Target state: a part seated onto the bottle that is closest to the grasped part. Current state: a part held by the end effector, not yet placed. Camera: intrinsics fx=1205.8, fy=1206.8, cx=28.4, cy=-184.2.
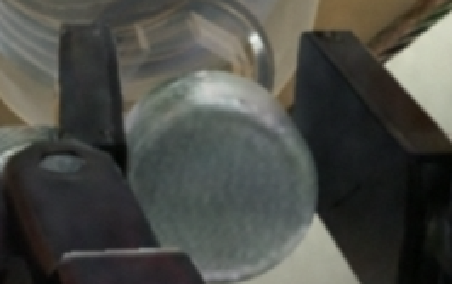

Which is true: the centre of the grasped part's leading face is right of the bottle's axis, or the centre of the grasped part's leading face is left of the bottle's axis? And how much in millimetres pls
0 mm
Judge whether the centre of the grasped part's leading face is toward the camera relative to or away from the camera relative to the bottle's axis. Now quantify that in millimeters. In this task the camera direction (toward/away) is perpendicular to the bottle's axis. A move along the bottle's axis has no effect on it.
Away, 6 mm
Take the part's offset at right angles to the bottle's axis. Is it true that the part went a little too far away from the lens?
Yes
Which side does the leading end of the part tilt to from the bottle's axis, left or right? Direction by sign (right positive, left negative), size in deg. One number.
-1
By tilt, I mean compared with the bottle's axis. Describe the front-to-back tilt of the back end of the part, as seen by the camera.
Leaning toward the camera
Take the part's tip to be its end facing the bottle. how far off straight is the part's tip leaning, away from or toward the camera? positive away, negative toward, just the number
+2°
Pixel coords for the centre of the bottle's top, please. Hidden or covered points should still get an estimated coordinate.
(183, 104)
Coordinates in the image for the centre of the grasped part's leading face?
(206, 159)
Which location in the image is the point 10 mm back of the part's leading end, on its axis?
(221, 198)
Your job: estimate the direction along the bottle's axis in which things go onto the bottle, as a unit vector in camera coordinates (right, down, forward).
[-0.05, -0.26, 0.97]
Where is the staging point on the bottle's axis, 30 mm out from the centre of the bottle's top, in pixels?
(228, 231)
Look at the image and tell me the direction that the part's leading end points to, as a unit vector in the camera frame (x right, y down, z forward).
[-0.05, -0.22, 0.97]
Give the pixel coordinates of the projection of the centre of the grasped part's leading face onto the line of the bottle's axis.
(190, 122)
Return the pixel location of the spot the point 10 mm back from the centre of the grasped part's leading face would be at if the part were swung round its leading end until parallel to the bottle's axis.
(221, 201)
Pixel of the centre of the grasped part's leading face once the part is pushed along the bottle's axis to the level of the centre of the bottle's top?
(199, 140)
